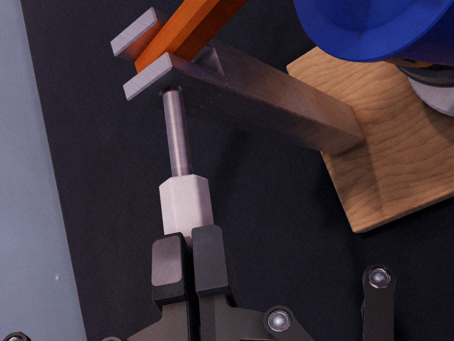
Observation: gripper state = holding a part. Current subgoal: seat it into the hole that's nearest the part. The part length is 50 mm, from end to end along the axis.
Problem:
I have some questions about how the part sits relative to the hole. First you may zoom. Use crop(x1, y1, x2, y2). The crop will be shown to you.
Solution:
crop(90, 40, 260, 210)
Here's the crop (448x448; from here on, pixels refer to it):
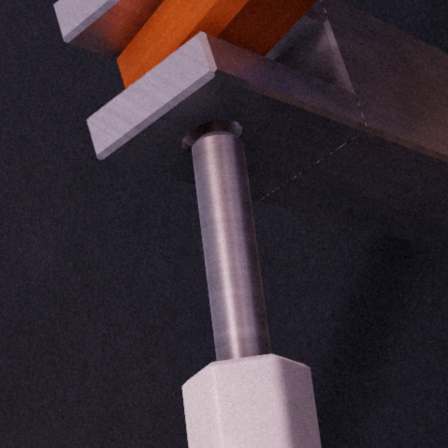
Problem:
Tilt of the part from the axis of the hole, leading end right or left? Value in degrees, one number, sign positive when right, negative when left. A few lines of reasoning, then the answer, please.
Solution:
Leading end at (216, 139)
30 mm back along its center line: (248, 389)
If it were straight, that would be at (291, 378)
The difference has a component of 45.0 px left
At about 9.24 px/mm, that's 45.0 / 9.24 = 4.9 mm
Its back end leans asin(4.9 / 30) = 9° that way, so its leading end points right
=> 9
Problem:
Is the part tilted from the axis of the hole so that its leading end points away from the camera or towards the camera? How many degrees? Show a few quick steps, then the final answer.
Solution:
If it were straight, the part would be seen about 63° from end-on
It's seen about 64° from end-on
Its back end leans 64 - 63 = 1° away from the camera, so its leading end points towards the camera
=> 1 deg towards
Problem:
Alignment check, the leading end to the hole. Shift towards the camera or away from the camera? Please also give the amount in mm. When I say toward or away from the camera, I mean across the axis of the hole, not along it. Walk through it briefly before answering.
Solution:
Leading end at (216, 139), hole at (211, 135)
Gap along the axis ≈ 3.6 mm
Pushed straight in, it lands at (208, 112)
Its miss has a component of 22.9 px towards the camera
Scale that way ≈ 4.08 px/mm
Offset = 22.9 / 4.08 = 5.6 mm
=> 5.6 mm away
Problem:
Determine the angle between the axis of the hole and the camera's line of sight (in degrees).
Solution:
62
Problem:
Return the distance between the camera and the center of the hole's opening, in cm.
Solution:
16.1 cm
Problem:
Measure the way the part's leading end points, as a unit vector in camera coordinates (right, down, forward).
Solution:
[-0.14, -0.95, 0.29]
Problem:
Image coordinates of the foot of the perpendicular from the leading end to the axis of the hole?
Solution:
(219, 161)
